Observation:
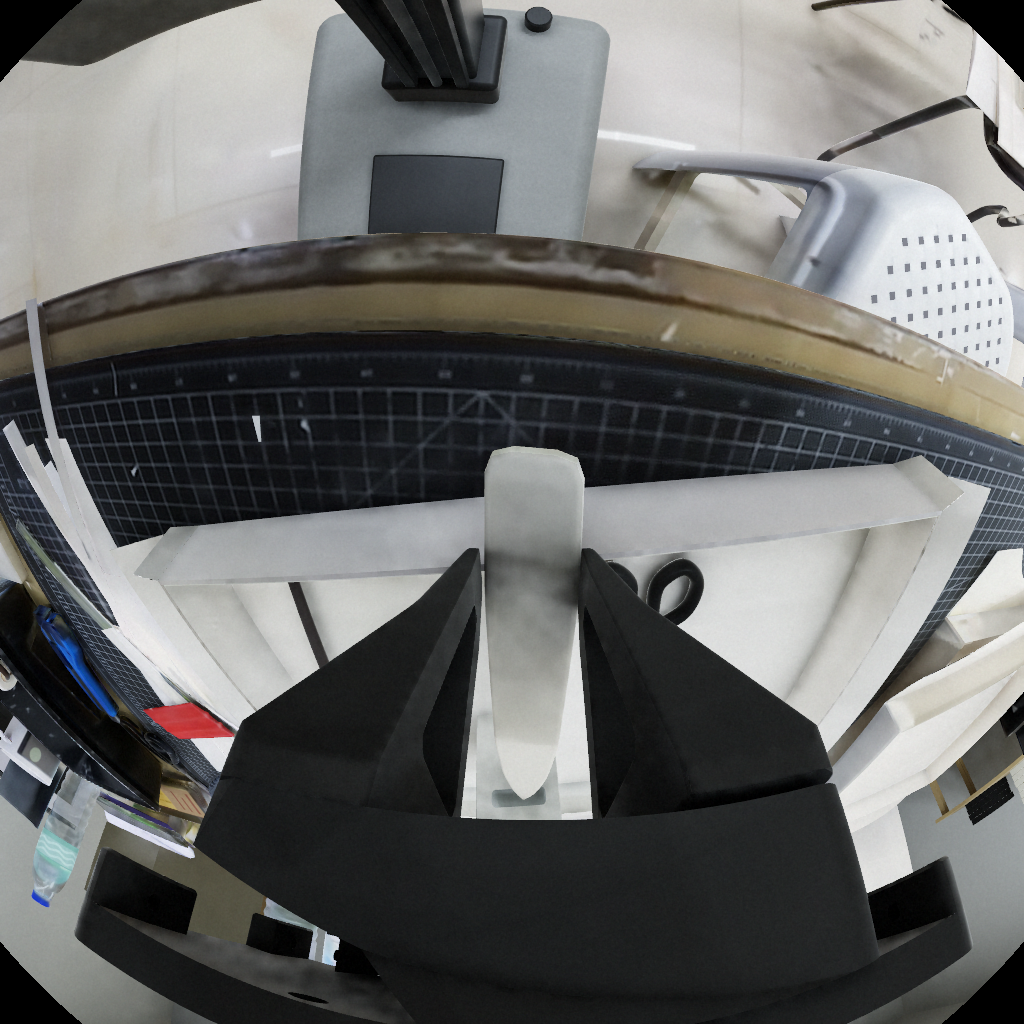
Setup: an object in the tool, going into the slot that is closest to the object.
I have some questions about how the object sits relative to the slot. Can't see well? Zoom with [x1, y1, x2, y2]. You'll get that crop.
[460, 720, 600, 860]
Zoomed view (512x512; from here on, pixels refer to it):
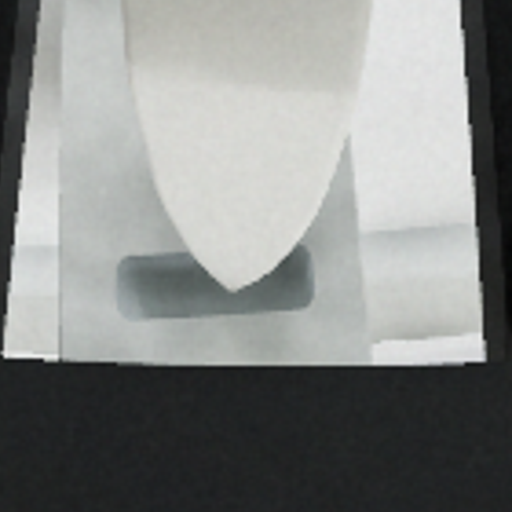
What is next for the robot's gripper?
Swing the object's back end 6° left, pivoting on its leading end. Turn it 14° counterclockwise, as seen from its back end. Shift the object 2.6 mm left. Then slide it straight in.
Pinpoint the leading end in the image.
(233, 280)
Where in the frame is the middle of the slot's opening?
(214, 283)
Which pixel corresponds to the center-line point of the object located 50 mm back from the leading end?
(241, 125)
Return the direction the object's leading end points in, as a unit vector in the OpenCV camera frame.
[0.00, 0.83, 0.55]
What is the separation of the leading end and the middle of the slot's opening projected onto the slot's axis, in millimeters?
0.2 mm
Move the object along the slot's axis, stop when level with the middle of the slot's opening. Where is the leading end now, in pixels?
(234, 280)
